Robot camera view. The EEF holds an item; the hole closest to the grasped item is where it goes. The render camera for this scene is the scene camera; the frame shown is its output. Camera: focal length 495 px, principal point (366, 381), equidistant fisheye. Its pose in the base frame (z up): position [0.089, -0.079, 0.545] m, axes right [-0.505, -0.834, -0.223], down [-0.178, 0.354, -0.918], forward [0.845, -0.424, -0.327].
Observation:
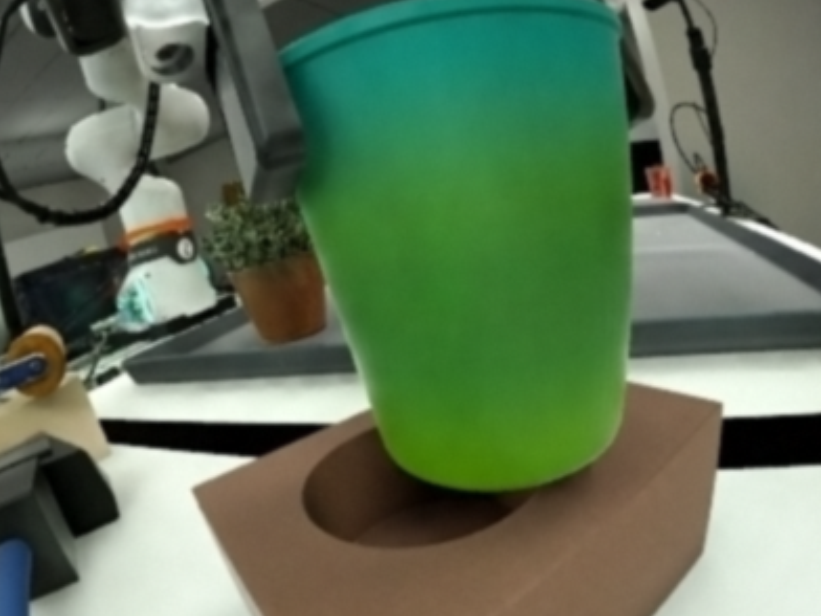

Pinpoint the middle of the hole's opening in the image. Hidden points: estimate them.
(422, 466)

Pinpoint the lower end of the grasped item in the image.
(502, 421)

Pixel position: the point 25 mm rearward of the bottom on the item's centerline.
(488, 312)

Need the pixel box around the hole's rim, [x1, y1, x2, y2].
[302, 410, 547, 547]

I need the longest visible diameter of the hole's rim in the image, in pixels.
250

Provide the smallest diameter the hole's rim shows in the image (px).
130

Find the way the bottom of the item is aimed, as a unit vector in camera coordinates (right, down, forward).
[0.22, 0.89, 0.39]

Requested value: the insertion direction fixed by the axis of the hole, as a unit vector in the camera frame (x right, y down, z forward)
[0.22, 0.92, 0.33]

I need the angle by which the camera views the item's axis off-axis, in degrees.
59.7

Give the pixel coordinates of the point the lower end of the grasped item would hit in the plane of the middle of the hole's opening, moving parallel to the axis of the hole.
(506, 457)

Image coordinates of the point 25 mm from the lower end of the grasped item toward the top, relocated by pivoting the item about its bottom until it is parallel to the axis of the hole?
(485, 310)

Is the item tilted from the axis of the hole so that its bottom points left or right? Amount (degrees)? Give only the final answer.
0.5 degrees left

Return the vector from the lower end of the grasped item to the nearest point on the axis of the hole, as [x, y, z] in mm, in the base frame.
[13.7, 13.9, 0.0]

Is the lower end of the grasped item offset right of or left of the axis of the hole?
right

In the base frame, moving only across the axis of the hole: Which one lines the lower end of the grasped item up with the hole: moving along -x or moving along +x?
+x

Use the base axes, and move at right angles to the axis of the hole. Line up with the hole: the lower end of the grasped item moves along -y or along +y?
+y

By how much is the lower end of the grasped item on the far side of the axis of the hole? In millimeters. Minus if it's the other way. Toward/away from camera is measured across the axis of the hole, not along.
-2.7

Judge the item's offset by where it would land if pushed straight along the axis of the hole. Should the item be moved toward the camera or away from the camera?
away from the camera

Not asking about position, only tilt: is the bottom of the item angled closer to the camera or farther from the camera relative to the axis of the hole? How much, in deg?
3.8 degrees farther

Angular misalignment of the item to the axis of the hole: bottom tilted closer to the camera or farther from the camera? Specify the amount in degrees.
3.8 degrees farther

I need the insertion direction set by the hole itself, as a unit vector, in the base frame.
[0.00, 0.00, -1.00]

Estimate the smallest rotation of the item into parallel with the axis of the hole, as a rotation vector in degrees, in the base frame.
[2, 3, 0]
